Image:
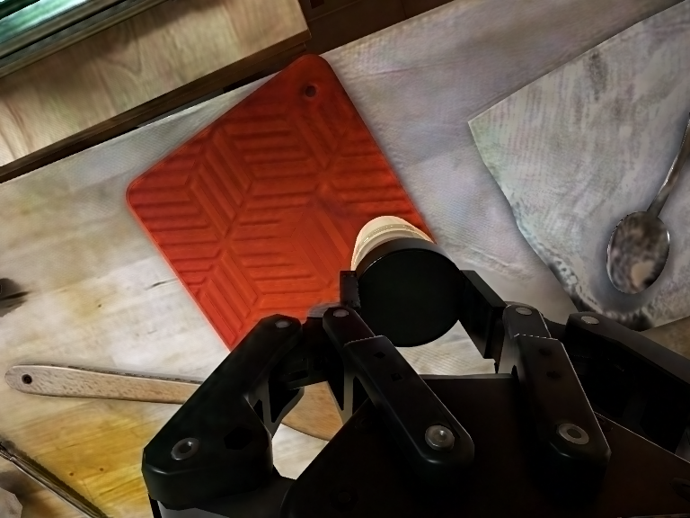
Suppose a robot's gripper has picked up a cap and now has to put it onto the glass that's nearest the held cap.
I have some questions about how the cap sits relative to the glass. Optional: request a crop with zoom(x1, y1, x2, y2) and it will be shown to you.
zoom(320, 180, 530, 390)
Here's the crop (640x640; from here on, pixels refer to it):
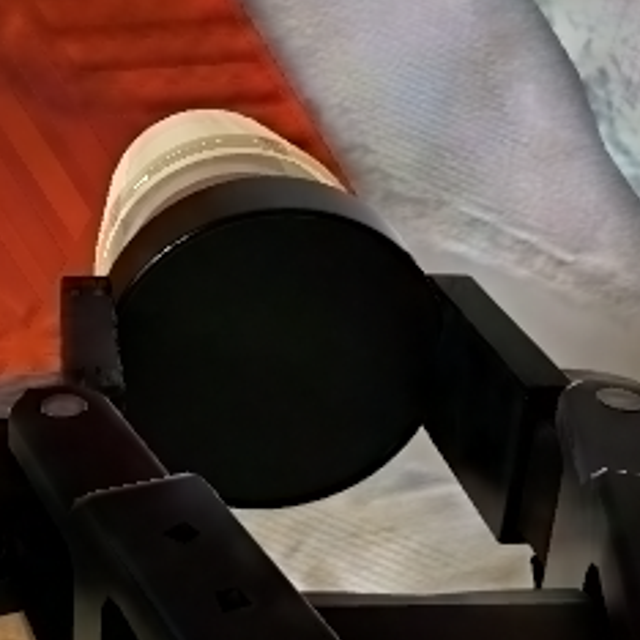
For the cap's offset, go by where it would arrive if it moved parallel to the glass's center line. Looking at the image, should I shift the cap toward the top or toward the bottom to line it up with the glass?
Shift it toward the top of the image.
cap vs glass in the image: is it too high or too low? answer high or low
low
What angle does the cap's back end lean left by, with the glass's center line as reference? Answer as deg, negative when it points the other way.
-5
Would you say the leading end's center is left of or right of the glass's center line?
Right
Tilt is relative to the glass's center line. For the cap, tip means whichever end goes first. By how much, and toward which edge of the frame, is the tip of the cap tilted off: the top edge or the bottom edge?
15° toward the top edge
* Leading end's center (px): (258, 328)
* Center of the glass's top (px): (240, 293)
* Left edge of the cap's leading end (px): (94, 332)
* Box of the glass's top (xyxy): [99, 153, 384, 428]
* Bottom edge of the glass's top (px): (237, 430)
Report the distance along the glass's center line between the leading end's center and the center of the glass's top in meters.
Hard to tell from nearly end-on: probably 0.0030 to 0.0220 m. A side view would help.
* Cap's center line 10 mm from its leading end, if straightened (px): (265, 345)
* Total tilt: 15°
